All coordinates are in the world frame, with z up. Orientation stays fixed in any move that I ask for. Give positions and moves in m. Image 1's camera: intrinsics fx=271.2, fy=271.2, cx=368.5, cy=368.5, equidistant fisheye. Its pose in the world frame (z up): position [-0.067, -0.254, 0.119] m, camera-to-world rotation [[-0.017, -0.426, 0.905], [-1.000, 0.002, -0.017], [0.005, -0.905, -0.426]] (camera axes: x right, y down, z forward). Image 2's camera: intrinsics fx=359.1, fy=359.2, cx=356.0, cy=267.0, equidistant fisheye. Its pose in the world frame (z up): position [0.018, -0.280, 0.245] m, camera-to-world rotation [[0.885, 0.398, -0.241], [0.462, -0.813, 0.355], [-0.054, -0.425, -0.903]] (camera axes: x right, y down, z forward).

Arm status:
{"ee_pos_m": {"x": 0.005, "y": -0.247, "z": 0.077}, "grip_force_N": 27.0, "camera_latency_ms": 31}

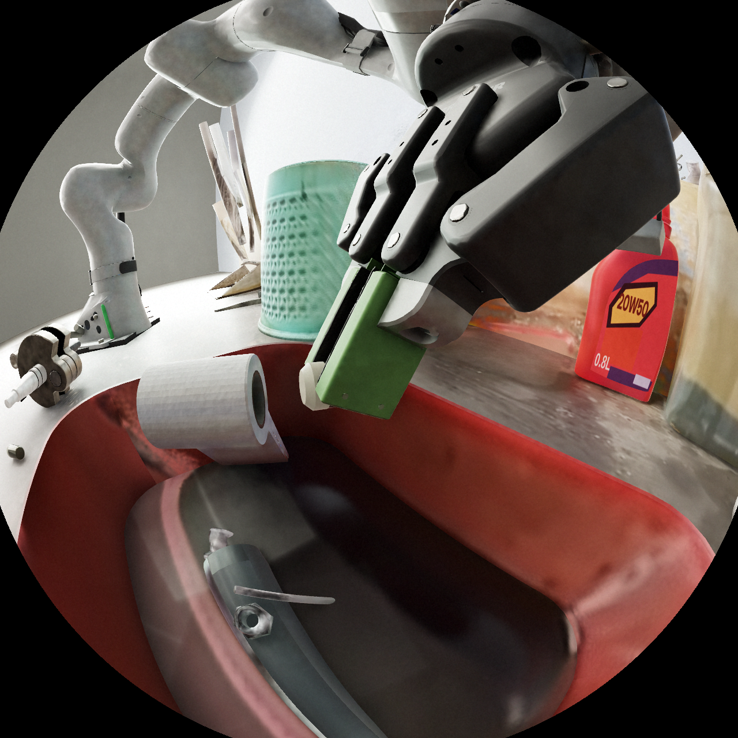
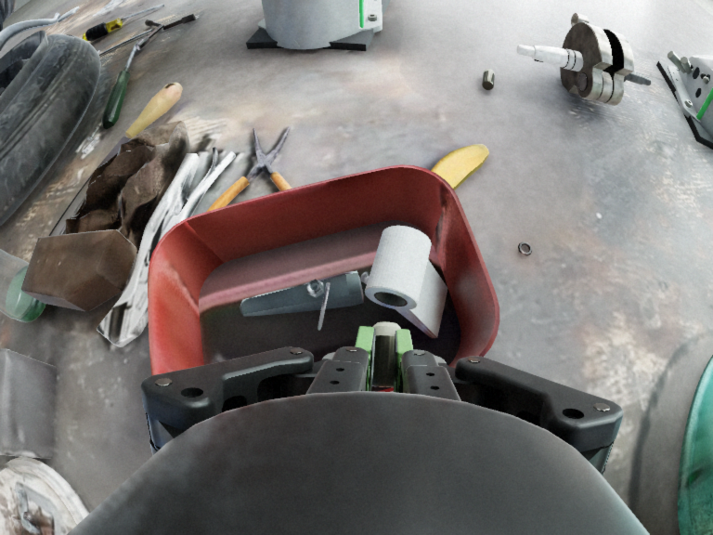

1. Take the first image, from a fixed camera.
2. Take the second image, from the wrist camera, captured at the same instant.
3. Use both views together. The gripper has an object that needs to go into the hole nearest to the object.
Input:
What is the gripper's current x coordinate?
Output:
0.005
